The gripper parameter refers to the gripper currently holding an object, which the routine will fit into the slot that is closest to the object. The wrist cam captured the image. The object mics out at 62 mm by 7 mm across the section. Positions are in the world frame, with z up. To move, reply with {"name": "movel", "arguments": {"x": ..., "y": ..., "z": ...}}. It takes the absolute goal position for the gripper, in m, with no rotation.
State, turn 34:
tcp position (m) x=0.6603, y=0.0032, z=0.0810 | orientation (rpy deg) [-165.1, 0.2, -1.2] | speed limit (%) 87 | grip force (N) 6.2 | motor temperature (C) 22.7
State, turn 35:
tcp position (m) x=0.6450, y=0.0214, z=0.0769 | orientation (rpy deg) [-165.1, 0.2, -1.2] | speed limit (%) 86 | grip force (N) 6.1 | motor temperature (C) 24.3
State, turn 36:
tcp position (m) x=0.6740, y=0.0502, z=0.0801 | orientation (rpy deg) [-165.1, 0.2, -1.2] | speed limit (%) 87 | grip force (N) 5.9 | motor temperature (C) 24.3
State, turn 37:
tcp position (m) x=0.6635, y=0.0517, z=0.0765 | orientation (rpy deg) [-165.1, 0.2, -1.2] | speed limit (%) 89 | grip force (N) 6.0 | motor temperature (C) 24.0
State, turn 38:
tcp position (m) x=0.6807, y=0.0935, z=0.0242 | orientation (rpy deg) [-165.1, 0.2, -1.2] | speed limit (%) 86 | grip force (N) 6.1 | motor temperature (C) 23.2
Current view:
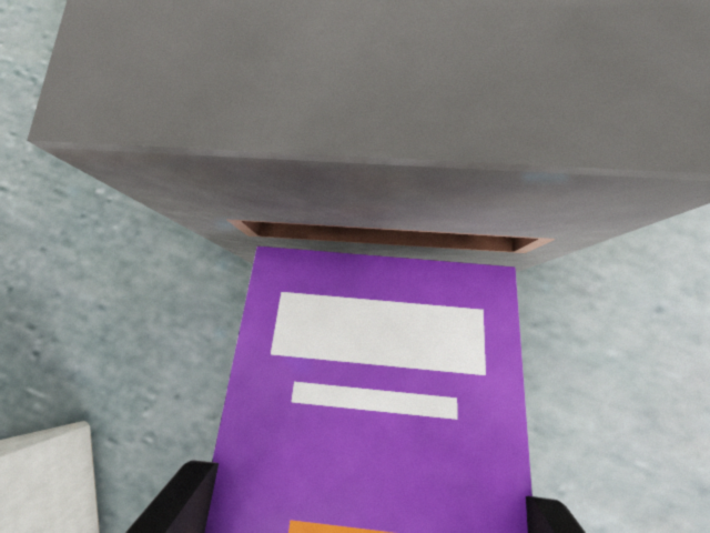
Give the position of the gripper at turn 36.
x=0.6740, y=0.0502, z=0.0801
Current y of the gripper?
0.0935 m
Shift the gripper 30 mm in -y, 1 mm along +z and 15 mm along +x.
{"name": "movel", "arguments": {"x": 0.6957, "y": 0.0635, "z": 0.0252}}
